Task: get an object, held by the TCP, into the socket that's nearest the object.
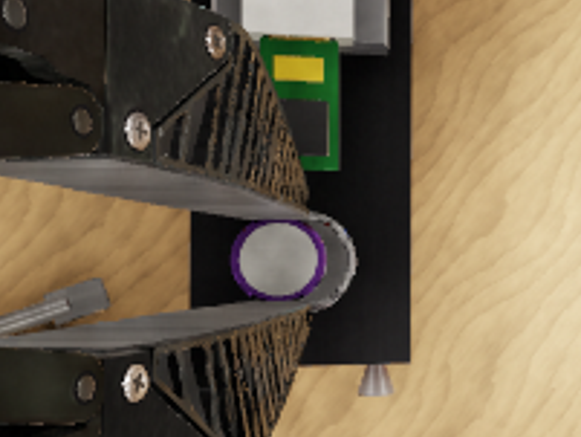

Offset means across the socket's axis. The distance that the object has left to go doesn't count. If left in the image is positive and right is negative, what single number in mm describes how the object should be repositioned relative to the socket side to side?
-3 mm
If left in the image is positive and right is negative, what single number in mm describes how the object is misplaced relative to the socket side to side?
+3 mm
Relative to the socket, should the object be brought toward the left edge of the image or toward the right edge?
It should be brought toward the right edge.
